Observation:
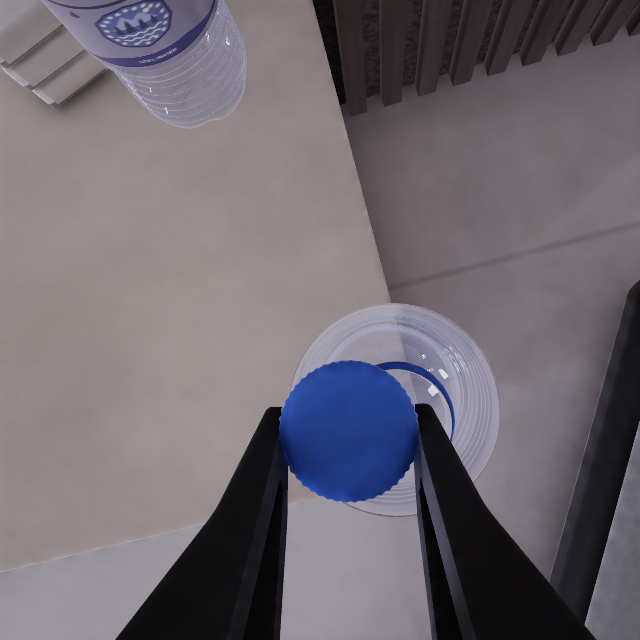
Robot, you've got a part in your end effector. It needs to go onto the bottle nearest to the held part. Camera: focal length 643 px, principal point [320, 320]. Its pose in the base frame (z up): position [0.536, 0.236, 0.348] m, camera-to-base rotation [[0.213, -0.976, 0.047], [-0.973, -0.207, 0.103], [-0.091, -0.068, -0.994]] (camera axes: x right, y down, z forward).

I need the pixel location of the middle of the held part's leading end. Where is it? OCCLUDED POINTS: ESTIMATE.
[349, 427]
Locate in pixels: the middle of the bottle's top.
[397, 424]
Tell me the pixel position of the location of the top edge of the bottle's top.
[396, 369]
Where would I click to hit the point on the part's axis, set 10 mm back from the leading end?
[348, 430]
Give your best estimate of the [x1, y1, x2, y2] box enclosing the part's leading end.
[283, 361, 416, 496]
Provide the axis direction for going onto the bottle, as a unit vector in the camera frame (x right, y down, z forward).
[0.09, 0.07, 0.99]
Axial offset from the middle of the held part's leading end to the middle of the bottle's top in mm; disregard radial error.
Unclear from nearly end-on: roughly 8 to 24 mm. A side view would settle it.
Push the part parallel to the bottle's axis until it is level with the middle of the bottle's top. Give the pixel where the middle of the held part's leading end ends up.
[351, 422]
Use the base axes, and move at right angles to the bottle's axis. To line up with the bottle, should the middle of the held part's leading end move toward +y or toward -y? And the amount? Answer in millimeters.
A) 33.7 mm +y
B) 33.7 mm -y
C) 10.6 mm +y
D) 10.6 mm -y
D
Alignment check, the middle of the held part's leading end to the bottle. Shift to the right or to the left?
Right
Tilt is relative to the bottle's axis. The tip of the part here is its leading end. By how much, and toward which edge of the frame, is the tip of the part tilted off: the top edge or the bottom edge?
2.9° toward the bottom edge
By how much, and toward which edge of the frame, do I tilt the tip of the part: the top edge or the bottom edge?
2.9° toward the top edge
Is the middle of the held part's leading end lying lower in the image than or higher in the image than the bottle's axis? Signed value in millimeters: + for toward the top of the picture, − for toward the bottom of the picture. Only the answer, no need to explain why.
0.2
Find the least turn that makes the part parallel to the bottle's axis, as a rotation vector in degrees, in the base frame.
[-1, -3, 0]
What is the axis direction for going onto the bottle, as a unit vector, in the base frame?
[0.00, 0.00, -1.00]
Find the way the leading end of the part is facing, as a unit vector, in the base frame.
[-0.06, 0.02, -1.00]
